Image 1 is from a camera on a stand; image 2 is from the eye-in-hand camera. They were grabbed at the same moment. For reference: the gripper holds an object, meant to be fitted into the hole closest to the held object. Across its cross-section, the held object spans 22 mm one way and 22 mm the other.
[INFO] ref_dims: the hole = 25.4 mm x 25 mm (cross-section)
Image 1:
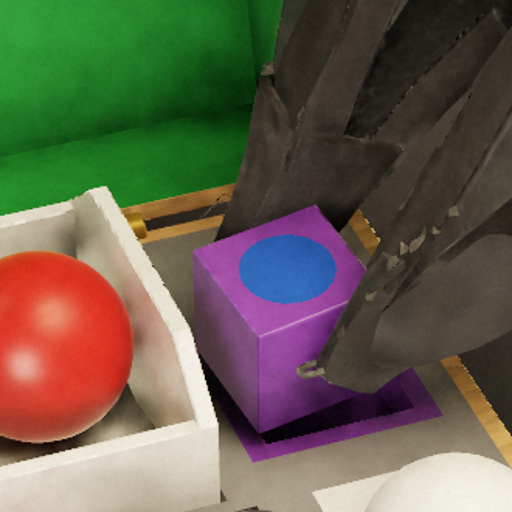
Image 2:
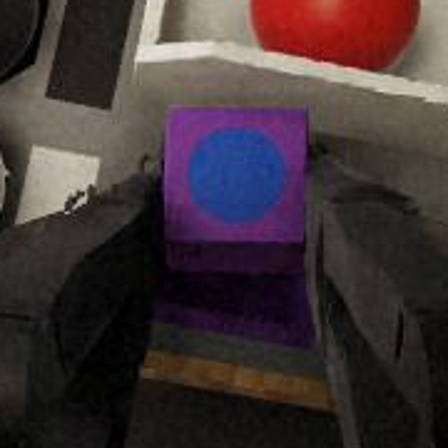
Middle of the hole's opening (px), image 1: (313, 380)
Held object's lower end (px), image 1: (287, 367)
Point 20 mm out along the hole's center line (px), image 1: (312, 279)
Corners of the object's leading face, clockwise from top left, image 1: (193, 347), (314, 300), (382, 387), (258, 436)
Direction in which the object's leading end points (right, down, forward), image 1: [-0.03, 0.70, 0.71]
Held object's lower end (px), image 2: (237, 209)
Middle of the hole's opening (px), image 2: (235, 242)
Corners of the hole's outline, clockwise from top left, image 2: (178, 159), (317, 188), (293, 327), (149, 298)
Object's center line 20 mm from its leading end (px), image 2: (236, 177)
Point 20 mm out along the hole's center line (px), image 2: (251, 222)
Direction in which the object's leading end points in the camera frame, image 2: [0.02, 0.33, 0.94]
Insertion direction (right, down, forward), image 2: [-0.11, 0.27, 0.96]
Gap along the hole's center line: 0.5 cm
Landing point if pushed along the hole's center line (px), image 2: (233, 214)
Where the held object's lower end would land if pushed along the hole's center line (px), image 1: (287, 391)

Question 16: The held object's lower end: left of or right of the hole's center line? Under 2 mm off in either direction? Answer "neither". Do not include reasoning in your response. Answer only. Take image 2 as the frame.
neither

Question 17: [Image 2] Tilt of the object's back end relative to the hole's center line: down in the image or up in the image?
Up

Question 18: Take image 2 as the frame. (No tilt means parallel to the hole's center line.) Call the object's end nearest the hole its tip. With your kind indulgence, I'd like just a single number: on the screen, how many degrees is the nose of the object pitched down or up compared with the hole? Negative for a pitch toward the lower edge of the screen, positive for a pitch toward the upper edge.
-4°

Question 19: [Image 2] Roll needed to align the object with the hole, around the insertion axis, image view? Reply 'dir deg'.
cw 9

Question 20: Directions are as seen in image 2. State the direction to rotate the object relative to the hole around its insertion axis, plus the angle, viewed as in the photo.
clockwise, 9°

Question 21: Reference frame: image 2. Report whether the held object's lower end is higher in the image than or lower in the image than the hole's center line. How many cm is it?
Higher, 0.5 cm

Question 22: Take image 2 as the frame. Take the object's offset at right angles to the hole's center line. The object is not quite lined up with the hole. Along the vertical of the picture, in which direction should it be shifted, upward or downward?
Downward

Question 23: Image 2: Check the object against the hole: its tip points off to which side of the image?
Right

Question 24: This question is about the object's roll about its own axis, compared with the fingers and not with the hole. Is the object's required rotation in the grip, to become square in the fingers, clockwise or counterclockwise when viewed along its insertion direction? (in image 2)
Counterclockwise
